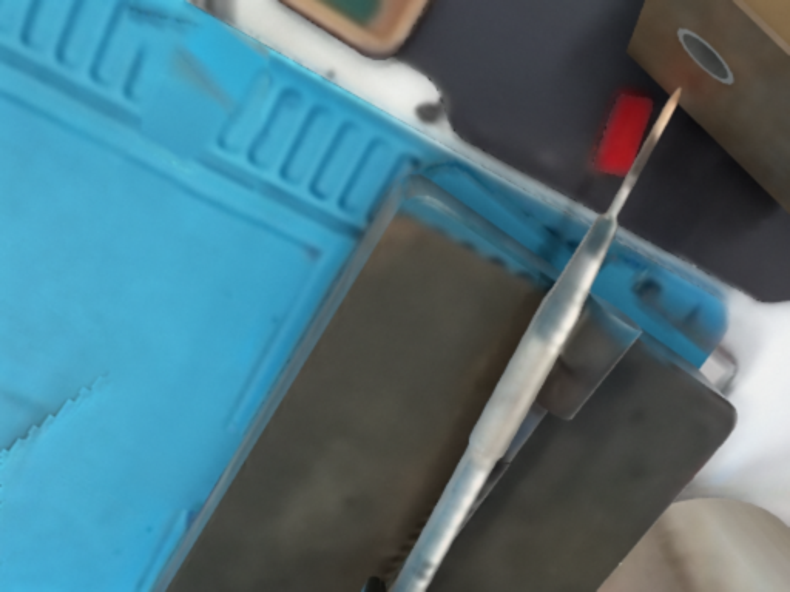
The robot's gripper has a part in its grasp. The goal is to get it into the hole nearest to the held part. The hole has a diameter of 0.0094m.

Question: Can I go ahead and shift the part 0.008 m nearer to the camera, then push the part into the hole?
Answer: Not yet. Swing the part's tail end 19 degrees toward the top of the picture, pivoting on its leading end. Then make that move, and slide it straight in.
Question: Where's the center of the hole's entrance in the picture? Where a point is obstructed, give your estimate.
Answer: (705, 56)
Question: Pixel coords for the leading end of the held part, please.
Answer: (680, 87)
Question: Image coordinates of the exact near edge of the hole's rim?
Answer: (711, 50)
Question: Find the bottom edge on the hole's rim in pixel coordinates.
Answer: (727, 78)
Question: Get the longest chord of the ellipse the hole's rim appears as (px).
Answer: 61
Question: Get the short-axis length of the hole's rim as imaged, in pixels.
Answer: 17
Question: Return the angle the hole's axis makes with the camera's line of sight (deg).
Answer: 75
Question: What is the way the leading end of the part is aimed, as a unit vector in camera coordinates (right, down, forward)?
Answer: [0.43, -0.88, -0.18]
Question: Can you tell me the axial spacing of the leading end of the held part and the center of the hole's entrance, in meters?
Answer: 0.004
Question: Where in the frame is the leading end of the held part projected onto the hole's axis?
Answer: (684, 75)
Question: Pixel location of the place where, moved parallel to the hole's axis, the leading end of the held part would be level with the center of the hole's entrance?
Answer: (699, 69)
